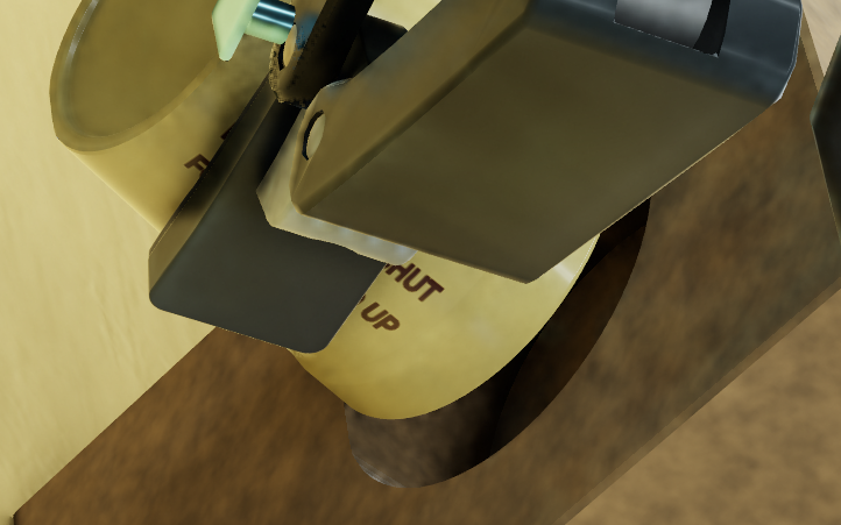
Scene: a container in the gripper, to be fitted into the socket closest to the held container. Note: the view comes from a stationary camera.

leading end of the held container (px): (471, 247)
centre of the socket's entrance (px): (493, 291)
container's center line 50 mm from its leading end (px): (166, 24)
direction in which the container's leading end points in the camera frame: [0.70, 0.51, 0.51]
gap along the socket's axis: 8.0 mm
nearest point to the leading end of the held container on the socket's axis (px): (444, 259)
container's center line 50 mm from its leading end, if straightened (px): (149, 33)
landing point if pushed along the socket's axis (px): (520, 279)

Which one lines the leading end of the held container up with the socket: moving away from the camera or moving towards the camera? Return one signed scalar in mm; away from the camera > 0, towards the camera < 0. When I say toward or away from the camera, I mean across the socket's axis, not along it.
3.6

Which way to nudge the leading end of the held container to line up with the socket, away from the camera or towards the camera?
away

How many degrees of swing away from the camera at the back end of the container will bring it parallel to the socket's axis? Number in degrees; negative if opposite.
3

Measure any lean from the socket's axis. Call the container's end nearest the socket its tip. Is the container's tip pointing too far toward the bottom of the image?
Yes

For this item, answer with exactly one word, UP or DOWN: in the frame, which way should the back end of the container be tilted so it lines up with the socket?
DOWN
